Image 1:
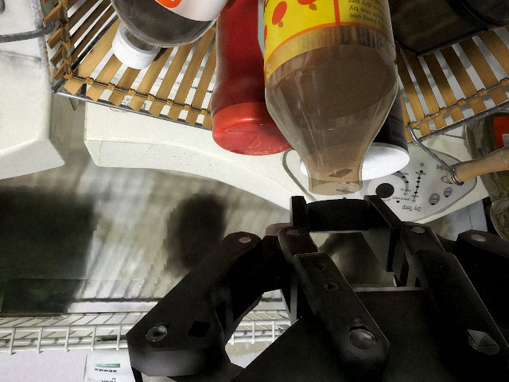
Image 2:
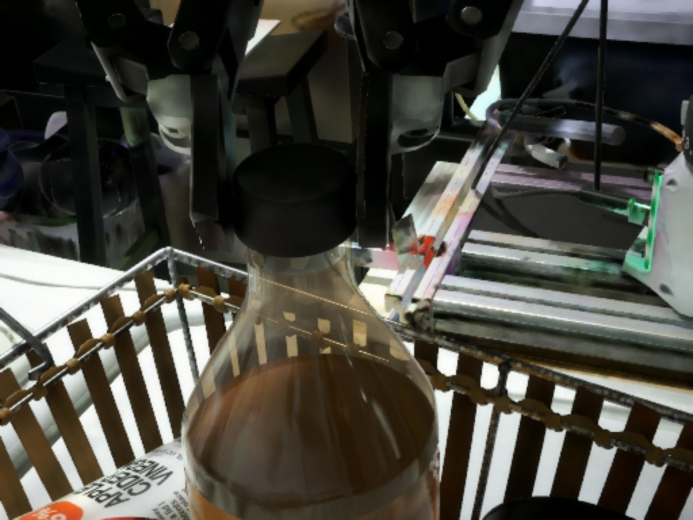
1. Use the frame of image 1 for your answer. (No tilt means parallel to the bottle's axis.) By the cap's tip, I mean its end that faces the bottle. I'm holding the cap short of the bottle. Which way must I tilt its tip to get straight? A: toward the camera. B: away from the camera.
B

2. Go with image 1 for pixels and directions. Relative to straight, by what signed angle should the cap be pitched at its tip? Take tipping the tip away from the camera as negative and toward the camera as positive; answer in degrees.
-5°
